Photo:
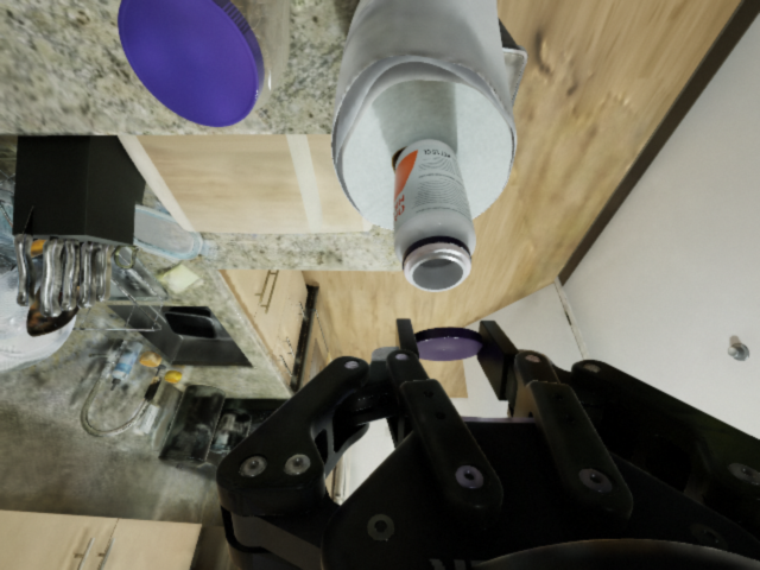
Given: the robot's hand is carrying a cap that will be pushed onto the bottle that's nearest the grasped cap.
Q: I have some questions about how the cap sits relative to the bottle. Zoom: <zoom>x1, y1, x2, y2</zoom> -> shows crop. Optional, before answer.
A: <zoom>360, 220, 520, 380</zoom>
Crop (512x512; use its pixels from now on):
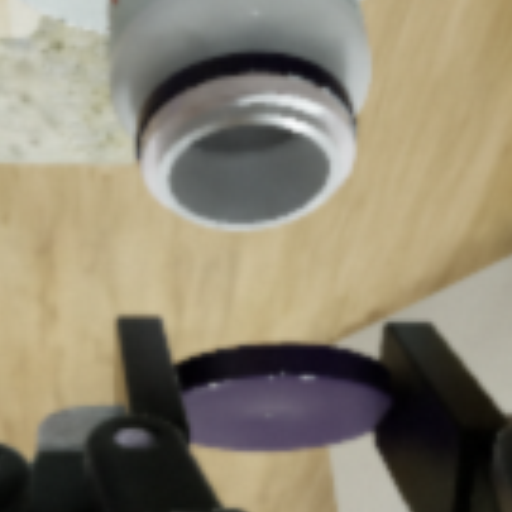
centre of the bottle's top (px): (248,178)
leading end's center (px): (270,387)
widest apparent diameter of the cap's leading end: 242 px
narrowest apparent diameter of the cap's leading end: 83 px
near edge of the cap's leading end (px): (264,342)
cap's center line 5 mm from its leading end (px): (272,418)
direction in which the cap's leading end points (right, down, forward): [0.02, -0.87, 0.50]
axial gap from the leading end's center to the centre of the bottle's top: 37 mm
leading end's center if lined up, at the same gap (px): (268,362)
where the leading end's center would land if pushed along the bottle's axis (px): (250,206)

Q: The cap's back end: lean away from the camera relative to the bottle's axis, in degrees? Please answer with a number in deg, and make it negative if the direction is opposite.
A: +7.8

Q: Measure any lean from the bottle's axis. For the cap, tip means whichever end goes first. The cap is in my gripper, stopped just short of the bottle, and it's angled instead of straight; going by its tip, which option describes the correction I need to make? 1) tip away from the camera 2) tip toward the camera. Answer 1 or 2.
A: 1

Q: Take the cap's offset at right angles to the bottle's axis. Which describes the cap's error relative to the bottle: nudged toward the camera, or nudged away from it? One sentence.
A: It's nudged away from the camera.

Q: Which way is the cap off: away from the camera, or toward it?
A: away
